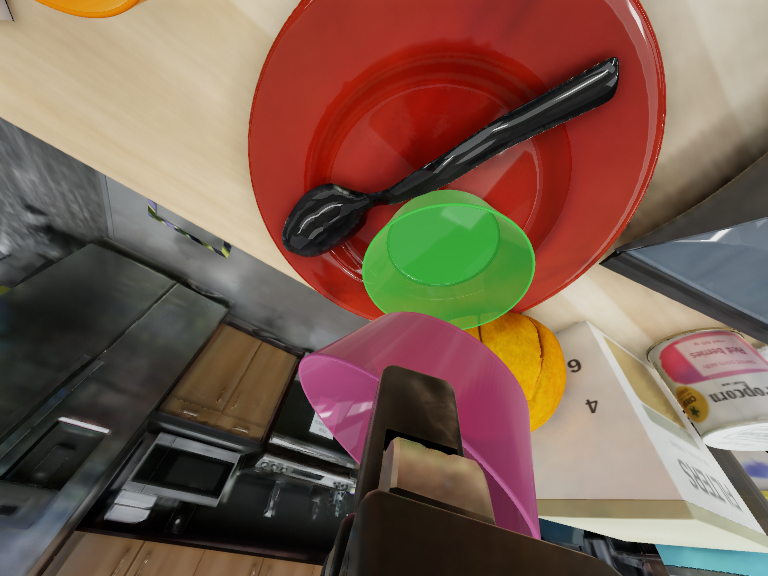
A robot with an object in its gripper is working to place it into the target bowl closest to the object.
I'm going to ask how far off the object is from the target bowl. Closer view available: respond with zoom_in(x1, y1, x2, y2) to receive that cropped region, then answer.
zoom_in(300, 60, 740, 500)
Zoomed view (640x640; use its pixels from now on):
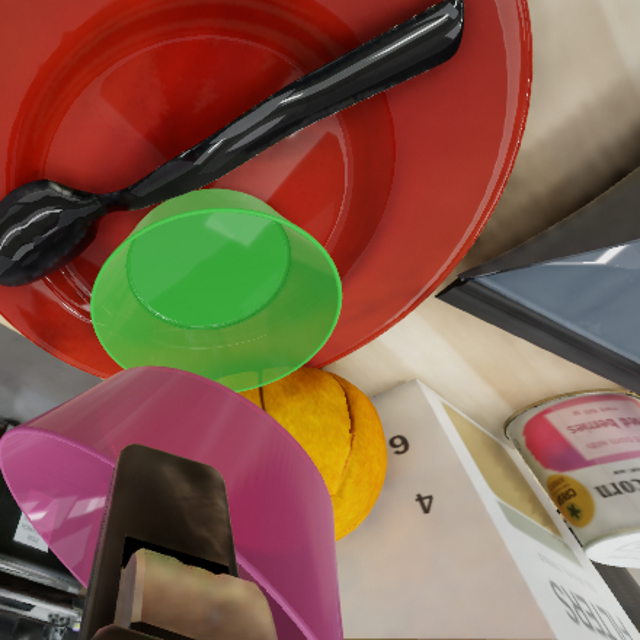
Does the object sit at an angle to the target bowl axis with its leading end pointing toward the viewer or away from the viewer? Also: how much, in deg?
11 degrees away
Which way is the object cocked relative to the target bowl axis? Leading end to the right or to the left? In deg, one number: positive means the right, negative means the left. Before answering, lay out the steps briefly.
Leading end at x=197, y=461
10 mm back along its center line: x=185, y=480
If it were straight, that would be at x=197, y=486
The difference has a component of 11.8 px to the left
At about 2.67 px/mm, that's 11.8 / 2.67 = 4.4 mm
Its back end leans asin(4.4 / 10) = 26° that way, so its leading end points to the right
=> +26
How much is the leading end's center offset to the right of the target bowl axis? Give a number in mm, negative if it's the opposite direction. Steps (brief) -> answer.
Leading end at x=197, y=461, target bowl at x=207, y=322
Gap along the axis ≈ 66.8 mm
Pushed straight in, it lands at x=194, y=341
Its miss has a component of 13.3 px to the left
Scale that way ≈ 1.98 px/mm
Offset = 13.3 / 1.98 = 6.7 mm
=> -6.7
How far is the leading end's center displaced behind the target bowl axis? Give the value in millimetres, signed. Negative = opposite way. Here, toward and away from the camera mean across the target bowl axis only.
+13.7
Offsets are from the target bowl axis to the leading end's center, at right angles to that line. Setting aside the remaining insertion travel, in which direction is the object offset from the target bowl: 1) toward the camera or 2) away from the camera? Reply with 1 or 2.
2
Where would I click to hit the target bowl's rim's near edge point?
x=205, y=213
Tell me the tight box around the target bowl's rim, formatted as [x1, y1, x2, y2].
[95, 212, 337, 390]
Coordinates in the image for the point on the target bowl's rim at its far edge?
x=208, y=391
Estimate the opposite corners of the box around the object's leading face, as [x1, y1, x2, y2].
[103, 363, 331, 549]
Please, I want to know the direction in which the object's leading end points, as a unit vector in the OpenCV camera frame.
[0.57, -0.51, 0.64]
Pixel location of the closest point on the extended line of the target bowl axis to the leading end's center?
x=214, y=444
